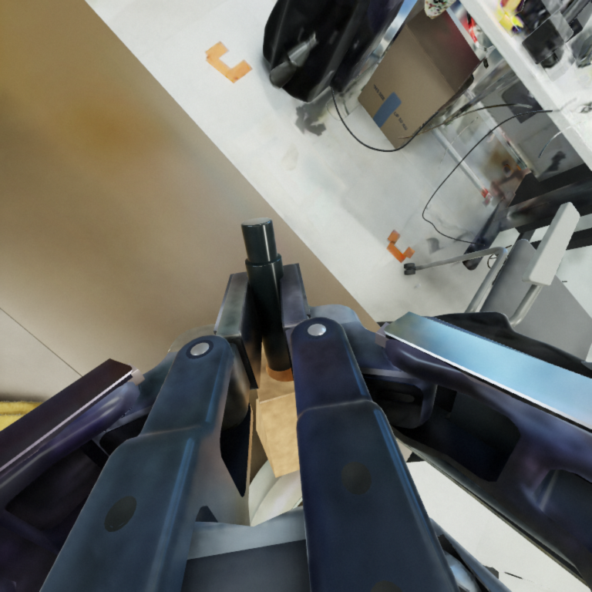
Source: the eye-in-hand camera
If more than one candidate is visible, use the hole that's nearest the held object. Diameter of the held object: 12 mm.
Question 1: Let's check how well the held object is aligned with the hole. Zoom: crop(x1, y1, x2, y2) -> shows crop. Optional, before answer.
crop(190, 230, 360, 400)
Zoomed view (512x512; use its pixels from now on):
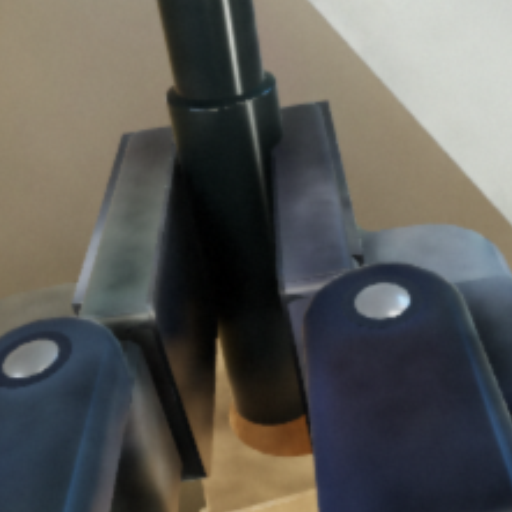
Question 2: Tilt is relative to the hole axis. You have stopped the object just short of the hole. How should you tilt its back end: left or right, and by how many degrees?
Right, 2°
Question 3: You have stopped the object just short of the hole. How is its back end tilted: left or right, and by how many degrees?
Left, 2°
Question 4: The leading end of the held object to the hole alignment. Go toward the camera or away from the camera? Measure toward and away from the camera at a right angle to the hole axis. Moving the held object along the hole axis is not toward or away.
toward
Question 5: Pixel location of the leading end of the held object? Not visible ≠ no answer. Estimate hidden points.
(276, 394)
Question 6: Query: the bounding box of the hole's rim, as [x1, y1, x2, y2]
[228, 360, 362, 456]
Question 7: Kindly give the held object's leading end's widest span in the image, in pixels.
89 px
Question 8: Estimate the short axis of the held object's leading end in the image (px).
61 px
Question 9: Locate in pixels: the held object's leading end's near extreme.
(280, 426)
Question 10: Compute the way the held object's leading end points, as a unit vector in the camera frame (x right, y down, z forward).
[0.11, 0.86, 0.49]
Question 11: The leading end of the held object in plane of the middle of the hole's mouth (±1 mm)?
yes
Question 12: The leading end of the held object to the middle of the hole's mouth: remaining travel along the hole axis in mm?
1 mm
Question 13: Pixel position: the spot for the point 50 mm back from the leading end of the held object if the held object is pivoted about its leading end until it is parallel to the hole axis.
(225, 32)
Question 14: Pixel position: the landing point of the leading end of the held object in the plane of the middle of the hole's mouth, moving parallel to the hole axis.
(277, 398)
